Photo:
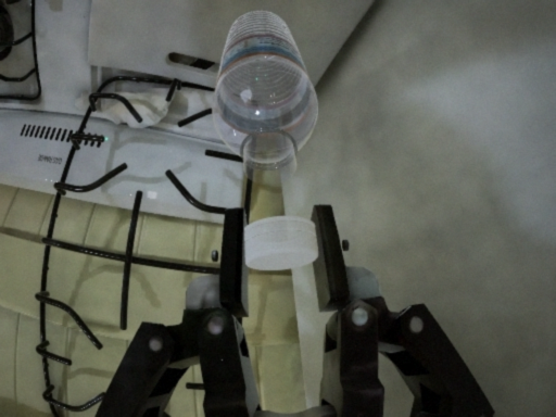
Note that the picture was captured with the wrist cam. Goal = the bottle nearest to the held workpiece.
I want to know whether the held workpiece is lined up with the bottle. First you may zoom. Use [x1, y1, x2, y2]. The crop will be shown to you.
[170, 80, 370, 280]
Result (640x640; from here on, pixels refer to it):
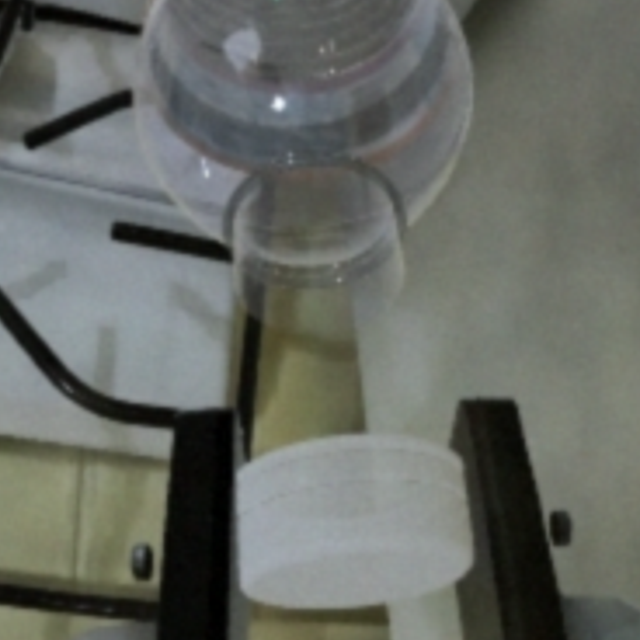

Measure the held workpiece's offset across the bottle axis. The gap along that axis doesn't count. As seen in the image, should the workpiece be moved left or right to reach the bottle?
Left

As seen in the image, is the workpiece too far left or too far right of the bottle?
Too far right

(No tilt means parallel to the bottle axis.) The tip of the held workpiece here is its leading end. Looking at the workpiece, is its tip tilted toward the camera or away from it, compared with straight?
toward

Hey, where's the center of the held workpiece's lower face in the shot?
(346, 484)

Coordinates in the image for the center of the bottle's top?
(315, 229)

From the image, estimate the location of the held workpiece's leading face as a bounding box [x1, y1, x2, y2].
[227, 433, 463, 524]

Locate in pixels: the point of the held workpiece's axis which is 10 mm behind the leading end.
(354, 563)

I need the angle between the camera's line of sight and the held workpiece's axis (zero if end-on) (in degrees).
69

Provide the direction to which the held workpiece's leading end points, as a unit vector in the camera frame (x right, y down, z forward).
[-0.10, -0.89, 0.45]

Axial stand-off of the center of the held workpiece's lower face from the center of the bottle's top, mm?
43.4 mm

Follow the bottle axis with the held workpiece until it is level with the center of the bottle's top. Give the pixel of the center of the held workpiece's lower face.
(320, 229)
